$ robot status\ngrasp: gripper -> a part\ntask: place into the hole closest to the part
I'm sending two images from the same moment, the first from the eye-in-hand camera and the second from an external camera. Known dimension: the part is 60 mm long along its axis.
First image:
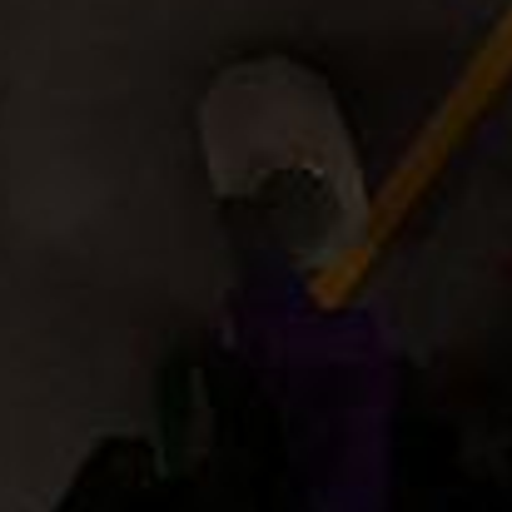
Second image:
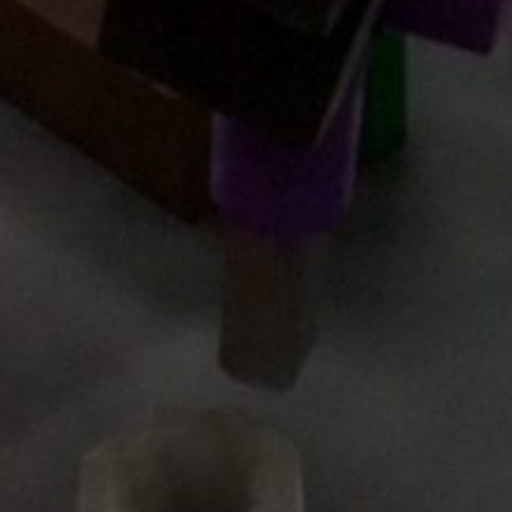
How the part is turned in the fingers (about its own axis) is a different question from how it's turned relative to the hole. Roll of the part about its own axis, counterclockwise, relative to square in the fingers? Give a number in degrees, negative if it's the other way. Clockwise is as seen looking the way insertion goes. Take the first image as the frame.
2
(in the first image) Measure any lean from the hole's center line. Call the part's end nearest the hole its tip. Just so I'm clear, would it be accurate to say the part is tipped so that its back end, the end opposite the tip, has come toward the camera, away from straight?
Yes
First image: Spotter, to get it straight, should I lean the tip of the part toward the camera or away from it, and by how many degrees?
Toward the camera, 7°
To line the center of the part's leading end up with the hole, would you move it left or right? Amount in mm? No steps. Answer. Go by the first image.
8.3 mm right
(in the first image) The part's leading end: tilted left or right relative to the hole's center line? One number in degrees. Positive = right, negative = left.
-3
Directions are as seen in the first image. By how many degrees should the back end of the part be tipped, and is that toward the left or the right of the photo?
3°, toward the left.
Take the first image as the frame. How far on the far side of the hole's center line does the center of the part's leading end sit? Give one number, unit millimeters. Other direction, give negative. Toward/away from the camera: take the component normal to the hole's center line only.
-7.8
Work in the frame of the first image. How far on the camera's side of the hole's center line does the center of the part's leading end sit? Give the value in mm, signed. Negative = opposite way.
7.8
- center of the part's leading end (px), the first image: (237, 212)
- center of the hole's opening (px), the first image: (294, 209)
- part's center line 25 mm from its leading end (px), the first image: (271, 316)
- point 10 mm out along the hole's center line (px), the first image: (307, 254)
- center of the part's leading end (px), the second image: (267, 370)
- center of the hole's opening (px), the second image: (188, 481)
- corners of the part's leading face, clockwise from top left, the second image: (246, 339), (308, 356), (287, 401), (223, 383)
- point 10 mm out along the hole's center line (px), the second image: (179, 414)
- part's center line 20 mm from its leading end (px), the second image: (278, 229)
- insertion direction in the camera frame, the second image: [-0.08, 0.74, 0.67]
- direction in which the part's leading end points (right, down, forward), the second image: [-0.20, 0.70, 0.68]
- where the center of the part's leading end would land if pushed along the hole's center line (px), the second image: (271, 422)
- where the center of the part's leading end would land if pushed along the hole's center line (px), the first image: (229, 178)
